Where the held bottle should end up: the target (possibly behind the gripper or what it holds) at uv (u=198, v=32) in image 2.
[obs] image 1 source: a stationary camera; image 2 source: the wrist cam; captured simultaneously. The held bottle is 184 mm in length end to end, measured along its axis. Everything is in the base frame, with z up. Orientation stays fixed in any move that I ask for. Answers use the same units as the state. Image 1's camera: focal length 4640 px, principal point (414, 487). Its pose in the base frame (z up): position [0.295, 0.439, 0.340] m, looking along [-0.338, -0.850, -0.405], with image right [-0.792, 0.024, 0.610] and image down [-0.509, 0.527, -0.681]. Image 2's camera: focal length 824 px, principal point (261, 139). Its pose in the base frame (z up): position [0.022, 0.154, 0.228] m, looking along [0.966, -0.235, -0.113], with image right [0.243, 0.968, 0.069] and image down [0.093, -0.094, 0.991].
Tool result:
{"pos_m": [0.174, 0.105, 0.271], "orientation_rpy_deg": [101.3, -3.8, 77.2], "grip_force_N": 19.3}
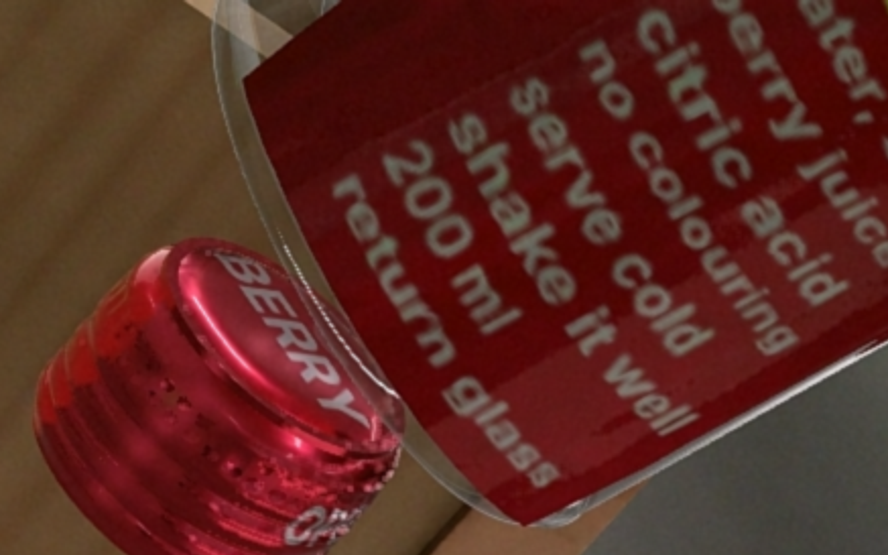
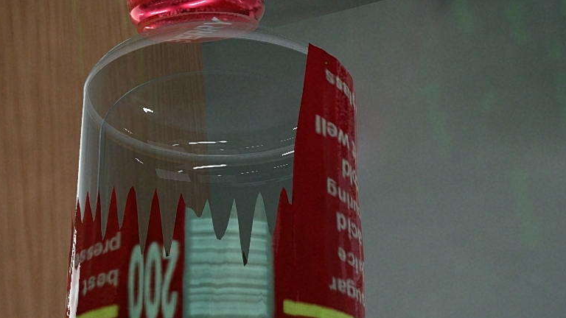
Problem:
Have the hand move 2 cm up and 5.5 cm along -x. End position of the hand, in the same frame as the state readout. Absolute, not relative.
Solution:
[0.119, 0.105, 0.291]
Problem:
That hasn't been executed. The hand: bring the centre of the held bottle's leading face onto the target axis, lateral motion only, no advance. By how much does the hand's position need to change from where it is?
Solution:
[-0.001, -0.004, 0.000]
